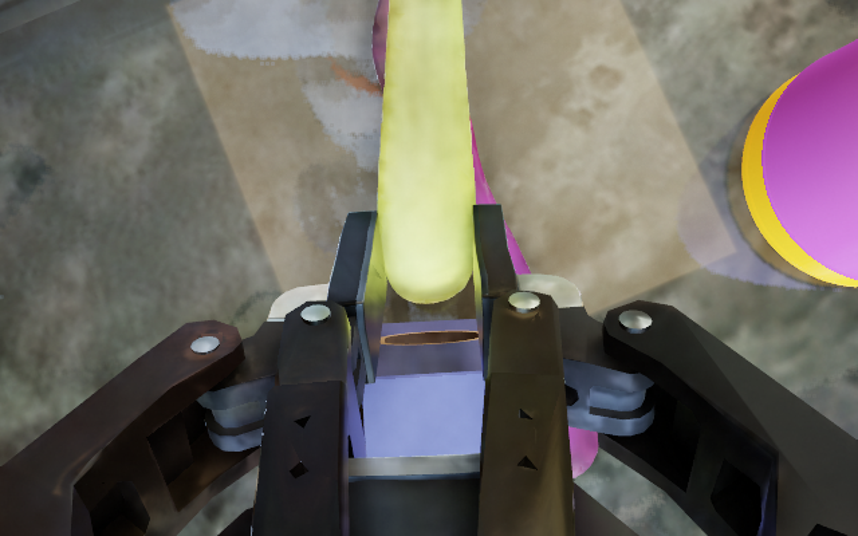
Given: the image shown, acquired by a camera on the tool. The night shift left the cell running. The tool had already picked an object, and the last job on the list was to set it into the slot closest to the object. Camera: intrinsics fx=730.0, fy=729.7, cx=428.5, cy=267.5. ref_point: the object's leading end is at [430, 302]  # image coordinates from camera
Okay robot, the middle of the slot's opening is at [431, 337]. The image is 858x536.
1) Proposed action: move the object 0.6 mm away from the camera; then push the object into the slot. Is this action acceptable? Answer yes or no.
No. Tilt the object's tail end 8° away from the camera, pivoting on its leading end. Then make that move, and guide it straight in.
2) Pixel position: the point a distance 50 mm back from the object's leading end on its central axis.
[422, 107]
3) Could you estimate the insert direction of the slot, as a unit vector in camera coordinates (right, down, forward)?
[0.02, 0.91, 0.41]
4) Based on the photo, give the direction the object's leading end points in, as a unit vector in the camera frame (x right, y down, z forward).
[0.03, 0.84, 0.54]
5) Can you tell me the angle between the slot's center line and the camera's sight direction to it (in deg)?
60°
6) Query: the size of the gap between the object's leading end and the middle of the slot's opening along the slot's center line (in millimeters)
10.5 mm
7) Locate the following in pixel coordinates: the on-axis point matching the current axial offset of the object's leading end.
[430, 300]
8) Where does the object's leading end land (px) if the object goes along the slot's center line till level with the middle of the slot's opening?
[431, 339]
